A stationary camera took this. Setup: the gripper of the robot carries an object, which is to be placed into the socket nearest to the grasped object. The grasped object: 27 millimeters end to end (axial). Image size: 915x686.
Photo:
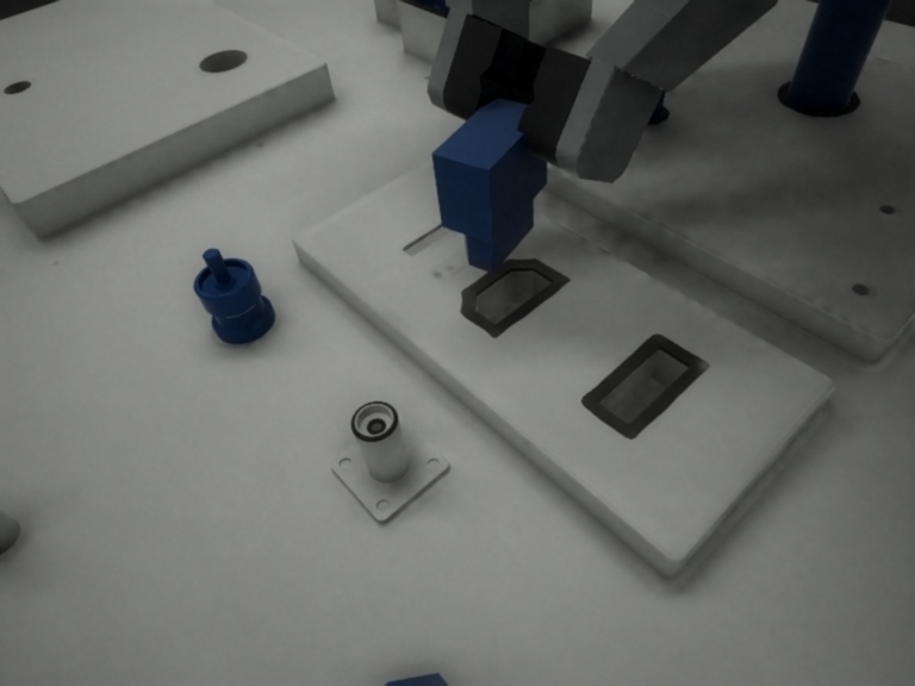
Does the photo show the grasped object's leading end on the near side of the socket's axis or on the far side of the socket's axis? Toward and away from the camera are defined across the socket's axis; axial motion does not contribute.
far side
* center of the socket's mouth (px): [509, 291]
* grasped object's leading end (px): [498, 243]
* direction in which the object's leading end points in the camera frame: [0.10, 0.64, 0.76]
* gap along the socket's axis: 11.1 mm
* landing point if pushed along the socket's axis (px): [499, 281]
